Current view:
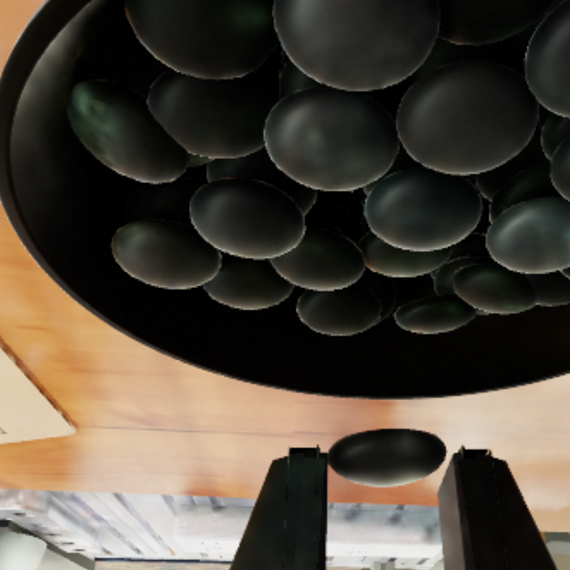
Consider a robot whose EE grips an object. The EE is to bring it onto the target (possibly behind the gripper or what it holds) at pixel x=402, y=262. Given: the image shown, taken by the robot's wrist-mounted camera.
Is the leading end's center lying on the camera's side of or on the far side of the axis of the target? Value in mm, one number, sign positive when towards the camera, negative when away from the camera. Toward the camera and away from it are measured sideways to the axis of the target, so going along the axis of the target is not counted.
+2.1
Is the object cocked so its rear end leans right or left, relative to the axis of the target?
Right
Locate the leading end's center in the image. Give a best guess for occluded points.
(386, 445)
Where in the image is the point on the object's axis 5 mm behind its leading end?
(388, 473)
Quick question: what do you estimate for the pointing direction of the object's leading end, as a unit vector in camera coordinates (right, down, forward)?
[-0.05, -0.87, 0.50]
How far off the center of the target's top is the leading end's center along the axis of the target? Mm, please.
40.4 mm
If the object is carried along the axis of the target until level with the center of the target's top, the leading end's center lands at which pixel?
(387, 257)
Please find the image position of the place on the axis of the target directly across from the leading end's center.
(403, 448)
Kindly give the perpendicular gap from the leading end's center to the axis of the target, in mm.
3.8
